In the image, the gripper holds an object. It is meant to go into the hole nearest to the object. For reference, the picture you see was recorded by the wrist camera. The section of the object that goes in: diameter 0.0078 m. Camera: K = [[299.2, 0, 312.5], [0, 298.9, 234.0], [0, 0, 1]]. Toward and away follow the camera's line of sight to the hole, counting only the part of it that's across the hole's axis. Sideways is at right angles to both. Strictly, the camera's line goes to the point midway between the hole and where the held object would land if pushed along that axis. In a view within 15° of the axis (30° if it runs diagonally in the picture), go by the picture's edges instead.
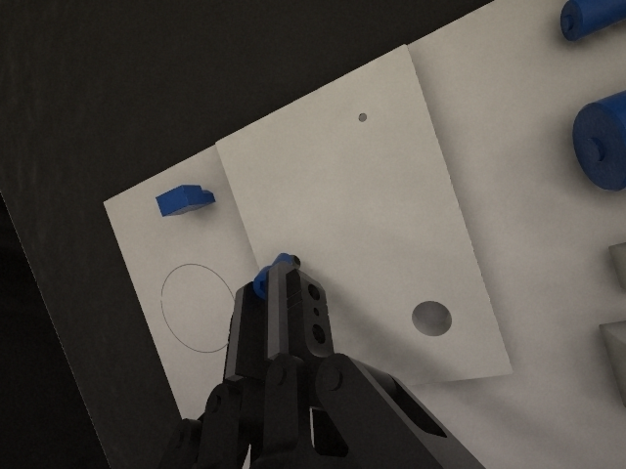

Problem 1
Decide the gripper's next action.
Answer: Tilt the object's rear end 14° toward the top of the picture, pivoting on its leading end. Shift the object 3 mm toward the bottom of the picture and 4 mm to the far side. Then slide it straight in.
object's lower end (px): (284, 259)
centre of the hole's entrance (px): (292, 263)
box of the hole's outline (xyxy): [284, 255, 300, 271]
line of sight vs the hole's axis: 27°
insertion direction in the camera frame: [0.33, -0.14, 0.93]
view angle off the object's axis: 29°
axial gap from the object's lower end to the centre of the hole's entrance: 12 mm
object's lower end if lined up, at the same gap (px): (282, 269)
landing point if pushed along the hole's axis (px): (294, 254)
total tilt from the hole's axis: 14°
